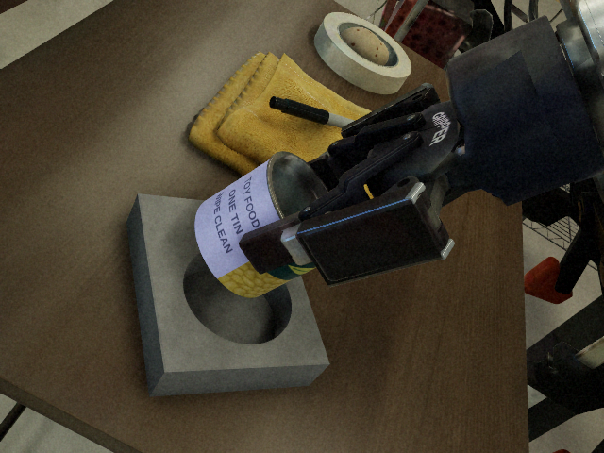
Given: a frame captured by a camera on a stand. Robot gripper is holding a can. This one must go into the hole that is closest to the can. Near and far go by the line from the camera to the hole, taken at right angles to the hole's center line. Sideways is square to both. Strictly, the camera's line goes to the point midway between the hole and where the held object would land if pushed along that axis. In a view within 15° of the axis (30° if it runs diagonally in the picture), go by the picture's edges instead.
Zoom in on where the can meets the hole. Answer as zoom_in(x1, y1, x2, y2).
zoom_in(80, 90, 380, 390)
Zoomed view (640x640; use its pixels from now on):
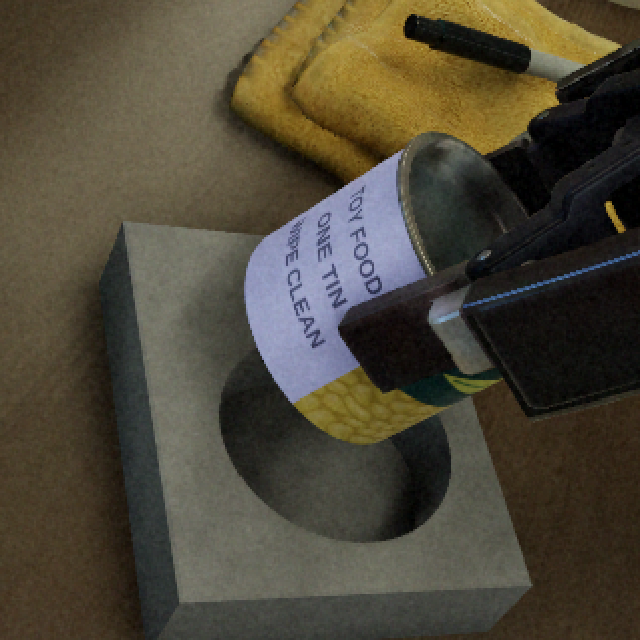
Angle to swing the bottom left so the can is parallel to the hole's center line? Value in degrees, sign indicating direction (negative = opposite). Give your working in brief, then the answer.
Bottom at (329, 336)
50 mm back along its center line: (470, 255)
If it were straight, that would be at (403, 214)
The difference has a component of 78.9 px right
At about 3.97 px/mm, that's 78.9 / 3.97 = 19.9 mm
Its top leans asin(19.9 / 50) = 23° that way, so its bottom points left
=> -23
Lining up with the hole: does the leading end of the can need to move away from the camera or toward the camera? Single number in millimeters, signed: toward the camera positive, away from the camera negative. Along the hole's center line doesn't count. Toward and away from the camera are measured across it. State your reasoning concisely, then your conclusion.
Bottom at (329, 336), hole at (339, 433)
Gap along the axis ≈ 15.4 mm
Pushed straight in, it lands at (309, 369)
Its miss has a component of 38.7 px away from the camera
Scale that way ≈ 2.69 px/mm
Offset = 38.7 / 2.69 = 14.4 mm
=> 14.4
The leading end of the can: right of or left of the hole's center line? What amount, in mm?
Left, 16.6 mm
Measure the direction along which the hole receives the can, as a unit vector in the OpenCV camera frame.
[-0.44, 0.63, 0.64]
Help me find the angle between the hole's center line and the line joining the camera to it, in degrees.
41 degrees
